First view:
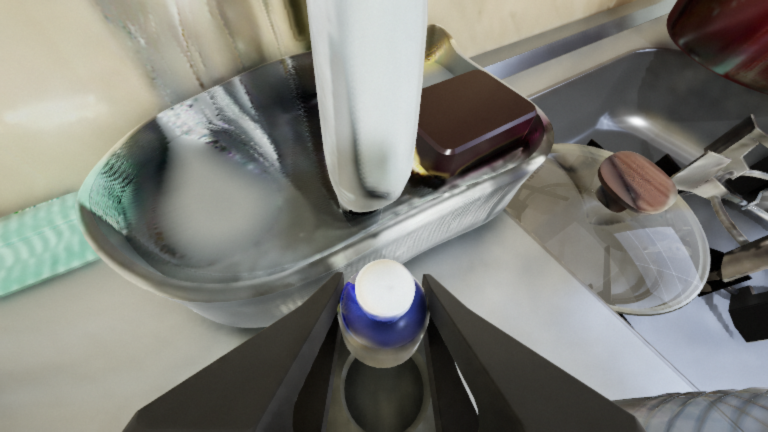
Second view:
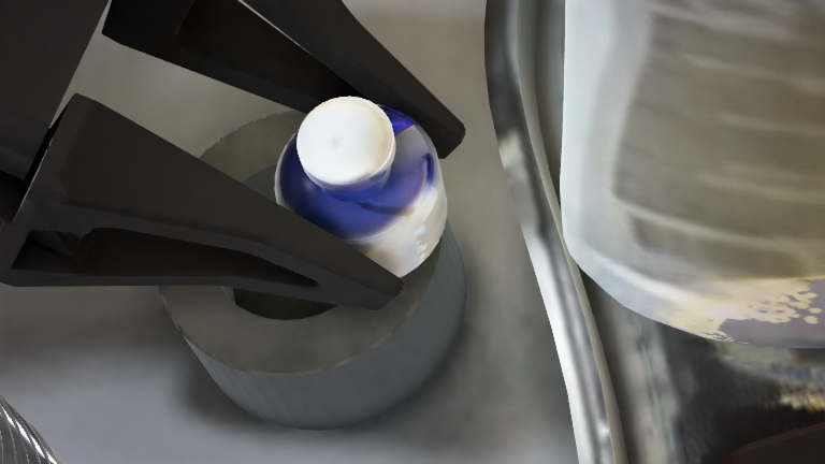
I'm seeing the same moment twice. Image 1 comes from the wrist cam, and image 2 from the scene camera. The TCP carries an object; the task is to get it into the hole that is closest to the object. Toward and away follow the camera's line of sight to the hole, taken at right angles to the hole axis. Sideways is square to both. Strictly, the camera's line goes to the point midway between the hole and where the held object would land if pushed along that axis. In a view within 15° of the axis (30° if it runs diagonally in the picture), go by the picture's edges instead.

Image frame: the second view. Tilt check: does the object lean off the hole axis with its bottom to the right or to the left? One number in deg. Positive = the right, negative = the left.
-3
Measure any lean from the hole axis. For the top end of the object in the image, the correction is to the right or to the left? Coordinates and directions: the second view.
left
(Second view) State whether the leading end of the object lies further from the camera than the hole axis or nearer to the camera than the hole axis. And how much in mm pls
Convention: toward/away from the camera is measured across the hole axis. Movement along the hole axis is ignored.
13 mm nearer
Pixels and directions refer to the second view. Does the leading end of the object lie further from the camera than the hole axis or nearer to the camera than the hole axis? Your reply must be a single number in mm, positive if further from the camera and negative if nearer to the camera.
-13
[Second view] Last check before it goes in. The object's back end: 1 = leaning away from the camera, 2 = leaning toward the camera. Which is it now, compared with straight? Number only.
2
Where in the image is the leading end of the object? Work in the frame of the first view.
(382, 322)
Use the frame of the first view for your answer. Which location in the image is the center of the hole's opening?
(385, 383)
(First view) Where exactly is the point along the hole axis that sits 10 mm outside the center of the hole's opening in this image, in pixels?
(386, 381)
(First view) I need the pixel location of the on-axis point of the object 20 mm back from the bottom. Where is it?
(384, 302)
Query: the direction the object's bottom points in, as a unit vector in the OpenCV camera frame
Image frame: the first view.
[-0.05, 0.62, 0.78]
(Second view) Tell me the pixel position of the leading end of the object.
(366, 211)
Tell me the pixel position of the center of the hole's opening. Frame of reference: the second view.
(296, 238)
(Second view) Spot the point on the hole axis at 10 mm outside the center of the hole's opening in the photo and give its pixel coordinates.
(285, 218)
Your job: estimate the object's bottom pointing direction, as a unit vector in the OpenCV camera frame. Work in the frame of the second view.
[0.12, 0.39, 0.91]
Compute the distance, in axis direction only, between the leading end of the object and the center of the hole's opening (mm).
20
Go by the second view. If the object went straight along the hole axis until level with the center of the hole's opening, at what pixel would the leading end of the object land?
(385, 252)
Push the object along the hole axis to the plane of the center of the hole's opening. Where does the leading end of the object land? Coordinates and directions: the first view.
(380, 333)
